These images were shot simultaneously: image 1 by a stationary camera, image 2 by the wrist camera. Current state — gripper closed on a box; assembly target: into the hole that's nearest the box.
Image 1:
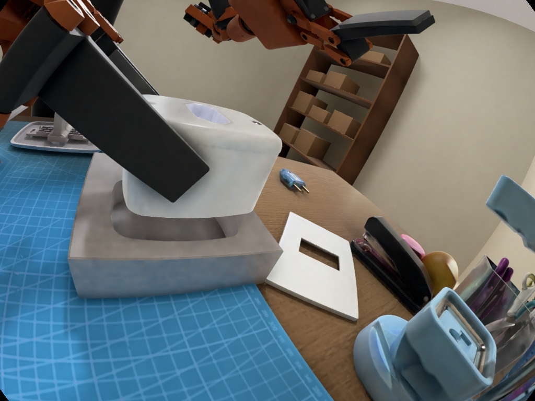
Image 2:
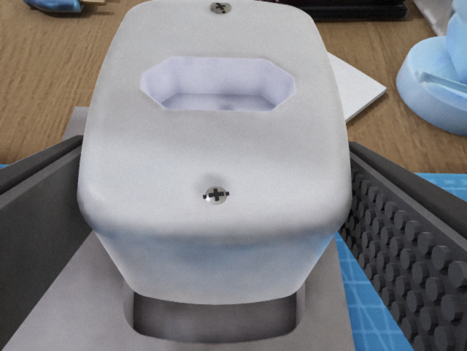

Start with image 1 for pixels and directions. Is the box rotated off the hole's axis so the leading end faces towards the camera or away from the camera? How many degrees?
away, 2 degrees
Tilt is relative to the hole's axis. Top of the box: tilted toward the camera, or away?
Toward
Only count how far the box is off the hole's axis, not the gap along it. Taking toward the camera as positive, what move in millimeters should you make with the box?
1.5 mm
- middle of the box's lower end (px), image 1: (187, 187)
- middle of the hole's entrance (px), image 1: (173, 206)
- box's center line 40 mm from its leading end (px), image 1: (202, 124)
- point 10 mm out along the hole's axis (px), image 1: (176, 193)
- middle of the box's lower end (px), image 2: (217, 189)
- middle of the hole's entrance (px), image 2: (216, 225)
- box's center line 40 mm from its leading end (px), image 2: (218, 104)
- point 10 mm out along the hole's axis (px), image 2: (216, 210)
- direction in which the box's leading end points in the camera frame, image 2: [-0.04, 0.58, 0.82]
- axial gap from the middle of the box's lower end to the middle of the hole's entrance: 15.0 mm
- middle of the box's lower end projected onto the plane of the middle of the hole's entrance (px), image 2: (217, 213)
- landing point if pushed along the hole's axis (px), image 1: (181, 207)
